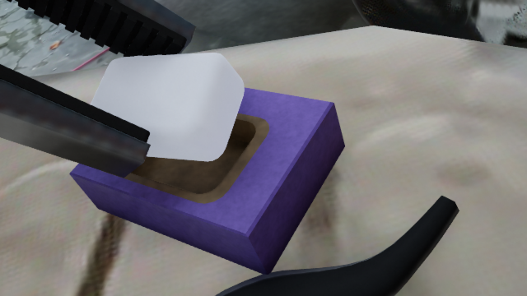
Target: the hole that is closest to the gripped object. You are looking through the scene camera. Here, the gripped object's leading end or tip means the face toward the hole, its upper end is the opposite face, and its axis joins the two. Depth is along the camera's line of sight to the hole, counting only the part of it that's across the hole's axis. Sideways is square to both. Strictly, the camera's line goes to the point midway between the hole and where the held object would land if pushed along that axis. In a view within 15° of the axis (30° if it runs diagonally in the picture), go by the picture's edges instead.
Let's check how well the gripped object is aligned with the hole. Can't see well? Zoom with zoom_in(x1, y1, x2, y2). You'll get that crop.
zoom_in(20, 30, 280, 290)
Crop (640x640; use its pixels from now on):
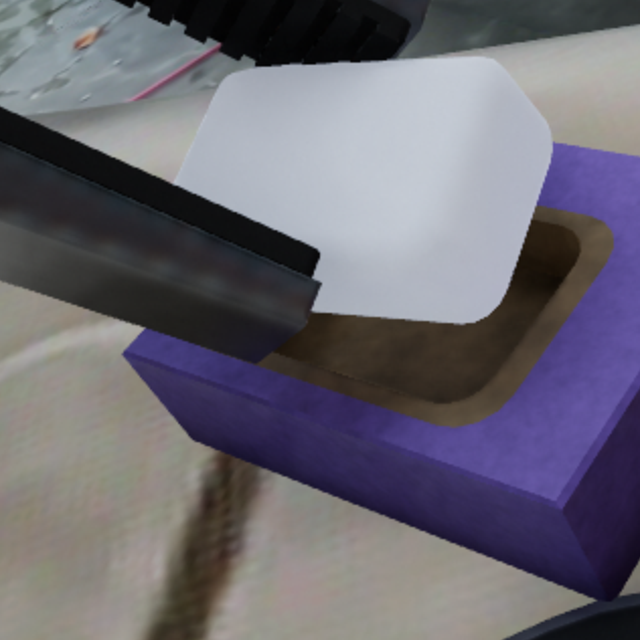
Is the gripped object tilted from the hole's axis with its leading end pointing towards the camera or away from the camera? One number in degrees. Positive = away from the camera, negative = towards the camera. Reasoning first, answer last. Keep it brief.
If it were straight, the gripped object would be seen about 54° from end-on
It's seen about 47° from end-on
Its upper end leans 54 - 47 = 7° towards the camera, so its leading end points away from the camera
Answer: 7
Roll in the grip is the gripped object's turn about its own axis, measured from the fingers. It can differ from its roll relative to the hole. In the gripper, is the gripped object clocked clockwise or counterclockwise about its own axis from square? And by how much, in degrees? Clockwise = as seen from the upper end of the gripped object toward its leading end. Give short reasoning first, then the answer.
Across its leading end, its midline runs from (353, 320) to (426, 132)
Square in the fingers, that would run from (355, 320) to (424, 132)
So it's rolled about 1° clockwise
Answer: clockwise, 1°
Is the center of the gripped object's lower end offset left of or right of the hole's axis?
right
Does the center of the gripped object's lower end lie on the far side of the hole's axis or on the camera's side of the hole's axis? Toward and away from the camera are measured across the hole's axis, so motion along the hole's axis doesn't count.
far side
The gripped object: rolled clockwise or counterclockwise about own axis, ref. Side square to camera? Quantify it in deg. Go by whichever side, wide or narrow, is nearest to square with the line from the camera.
counterclockwise, 31°
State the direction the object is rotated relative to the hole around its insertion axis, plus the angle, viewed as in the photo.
counterclockwise, 9°
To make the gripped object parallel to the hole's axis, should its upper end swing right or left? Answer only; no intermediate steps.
right
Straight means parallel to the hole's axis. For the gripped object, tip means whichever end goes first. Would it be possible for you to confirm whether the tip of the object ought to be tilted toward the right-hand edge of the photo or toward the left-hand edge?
It ought to be tilted toward the left-hand edge.
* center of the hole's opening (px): (393, 282)
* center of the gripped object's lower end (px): (391, 223)
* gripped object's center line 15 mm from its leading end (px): (313, 151)
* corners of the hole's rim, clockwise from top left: (335, 178), (597, 233), (467, 414), (200, 329)
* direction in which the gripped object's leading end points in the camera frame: [0.42, 0.46, 0.78]
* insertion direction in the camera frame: [0.28, 0.68, 0.68]
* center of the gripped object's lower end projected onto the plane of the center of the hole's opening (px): (410, 259)
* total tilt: 16°
